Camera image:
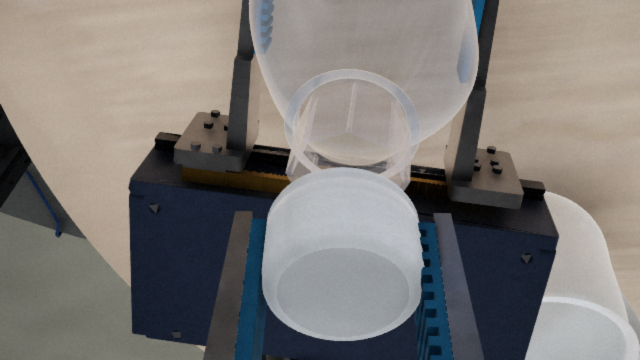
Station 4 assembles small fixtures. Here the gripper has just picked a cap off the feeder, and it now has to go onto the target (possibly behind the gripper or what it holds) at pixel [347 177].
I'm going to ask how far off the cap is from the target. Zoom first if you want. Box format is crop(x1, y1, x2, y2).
crop(210, 100, 460, 350)
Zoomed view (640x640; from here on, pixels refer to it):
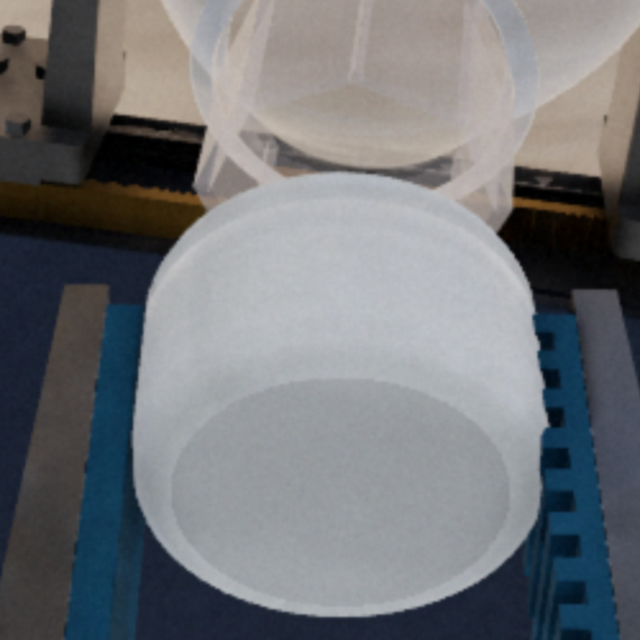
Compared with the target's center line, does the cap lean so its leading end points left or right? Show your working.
Leading end at [339, 306]
20 mm back along its center line: [340, 481]
If it were straight, that would be at [315, 483]
The difference has a component of 24.0 px right
At about 12.93 px/mm, that's 24.0 / 12.93 = 1.9 mm
Its tail end leans asin(1.9 / 20) = 5° that way, so its leading end points left
So: left
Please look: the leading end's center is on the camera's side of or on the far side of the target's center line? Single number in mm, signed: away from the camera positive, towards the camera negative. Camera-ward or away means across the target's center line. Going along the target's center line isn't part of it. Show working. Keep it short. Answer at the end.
Leading end at [339, 306], target at [350, 199]
Gap along the axis ≈ 7.4 mm
Pushed straight on, it lands at [347, 249]
Its miss has a component of 50.1 px away from the camera
Scale that way ≈ 8.57 px/mm
Offset = 50.1 / 8.57 = 5.8 mm
So: 5.8
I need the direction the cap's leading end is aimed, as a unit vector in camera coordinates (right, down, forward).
[0.02, -0.63, 0.77]
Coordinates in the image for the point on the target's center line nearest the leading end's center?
[343, 255]
